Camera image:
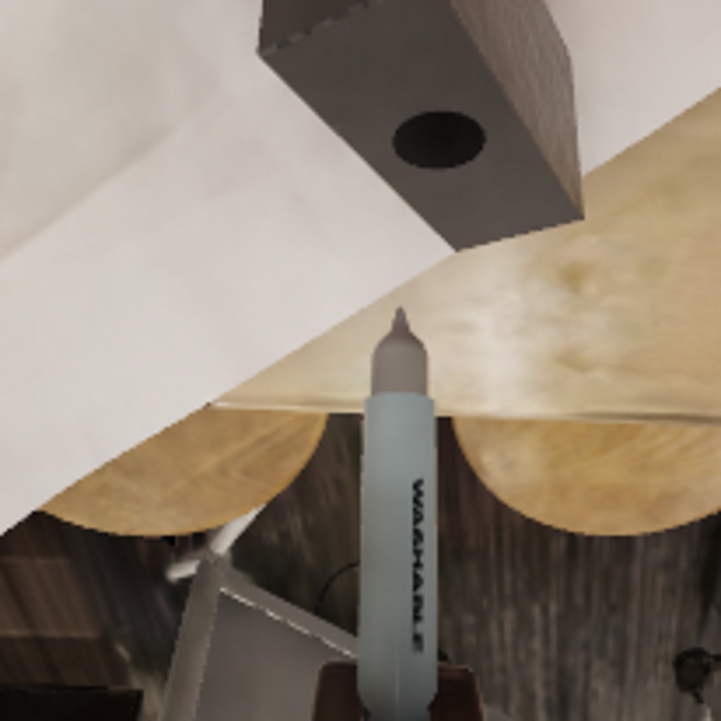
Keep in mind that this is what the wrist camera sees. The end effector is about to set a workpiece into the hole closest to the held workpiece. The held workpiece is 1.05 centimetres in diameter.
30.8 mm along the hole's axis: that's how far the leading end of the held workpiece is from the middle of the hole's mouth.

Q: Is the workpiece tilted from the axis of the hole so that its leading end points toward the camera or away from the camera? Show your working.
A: If it were straight, the workpiece would be seen about 66° from end-on
It's seen about 69° from end-on
Its tail end leans 69 - 66 = 3° away from the camera, so its leading end points toward the camera
So: Toward
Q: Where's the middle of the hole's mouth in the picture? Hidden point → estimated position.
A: (438, 142)
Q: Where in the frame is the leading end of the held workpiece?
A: (400, 307)
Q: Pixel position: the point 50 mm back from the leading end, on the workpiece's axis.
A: (396, 660)
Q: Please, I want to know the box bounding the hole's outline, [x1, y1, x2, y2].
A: [392, 111, 485, 169]
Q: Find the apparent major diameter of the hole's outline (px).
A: 93 px
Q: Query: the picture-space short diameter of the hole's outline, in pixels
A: 58 px
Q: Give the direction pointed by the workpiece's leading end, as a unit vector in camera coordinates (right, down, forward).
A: [0.03, -0.95, 0.30]
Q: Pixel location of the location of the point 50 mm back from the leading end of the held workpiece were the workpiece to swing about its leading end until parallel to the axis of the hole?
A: (392, 662)
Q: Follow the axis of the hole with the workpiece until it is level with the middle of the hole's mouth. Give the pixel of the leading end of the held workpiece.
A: (404, 140)
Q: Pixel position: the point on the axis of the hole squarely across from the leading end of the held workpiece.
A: (438, 309)
